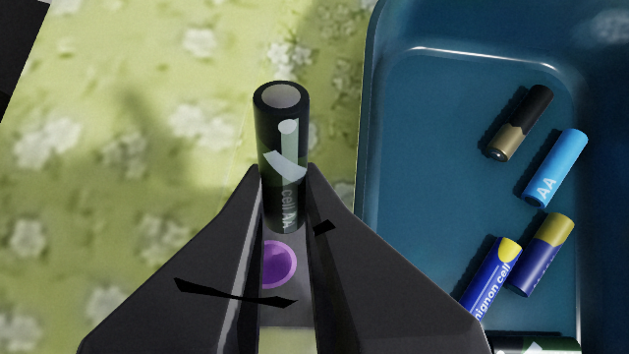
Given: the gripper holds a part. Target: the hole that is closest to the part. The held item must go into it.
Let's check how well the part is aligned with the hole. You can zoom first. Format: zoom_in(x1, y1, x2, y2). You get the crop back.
zoom_in(170, 40, 410, 280)
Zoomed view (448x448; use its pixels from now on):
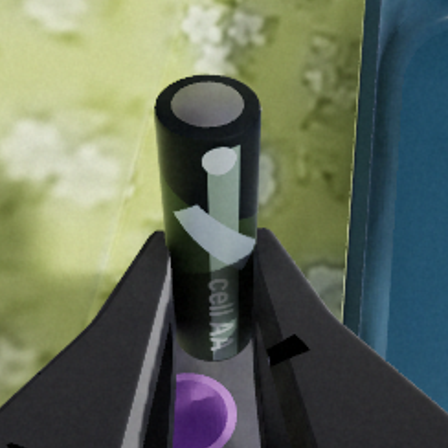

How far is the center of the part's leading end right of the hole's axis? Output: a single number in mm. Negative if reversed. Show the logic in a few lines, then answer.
Leading end at [213, 335], hole at [183, 416]
Gap along the axis ≈ 16.0 mm
Pushed straight in, it lands at [217, 389]
Its miss has a component of 36.9 px right
Scale that way ≈ 5.37 px/mm
Offset = 36.9 / 5.37 = 6.9 mm
Answer: 6.9

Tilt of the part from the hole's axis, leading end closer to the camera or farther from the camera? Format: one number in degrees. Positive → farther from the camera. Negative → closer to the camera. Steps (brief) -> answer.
Leading end at [213, 335]
50 mm back along its center line: [207, 106]
If it were straight, that would be at [195, 91]
The difference has a component of 14.9 px closer to the camera
At about 4.36 px/mm, that's 14.9 / 4.36 = 3.4 mm
Its back end leans asin(3.4 / 50) = 4° that way, so its leading end points farther from the camera
Answer: 4

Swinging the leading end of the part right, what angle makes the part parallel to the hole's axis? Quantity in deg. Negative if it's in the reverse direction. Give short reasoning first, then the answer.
Leading end at [213, 335]
50 mm back along its center line: [207, 106]
If it were straight, that would be at [195, 91]
The difference has a component of 10.0 px right
At about 7.73 px/mm, that's 10.0 / 7.73 = 1.3 mm
Its back end leans asin(1.3 / 50) = 1° that way, so its leading end points left
Answer: 1

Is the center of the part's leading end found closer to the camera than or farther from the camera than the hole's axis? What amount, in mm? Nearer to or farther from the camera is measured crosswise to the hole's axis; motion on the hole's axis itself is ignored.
farther, 5.2 mm

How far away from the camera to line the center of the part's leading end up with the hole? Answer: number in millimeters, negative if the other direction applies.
-5.2
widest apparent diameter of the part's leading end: 72 px
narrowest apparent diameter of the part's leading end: 58 px
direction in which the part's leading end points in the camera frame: [-0.04, 0.66, 0.75]
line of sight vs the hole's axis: 34°
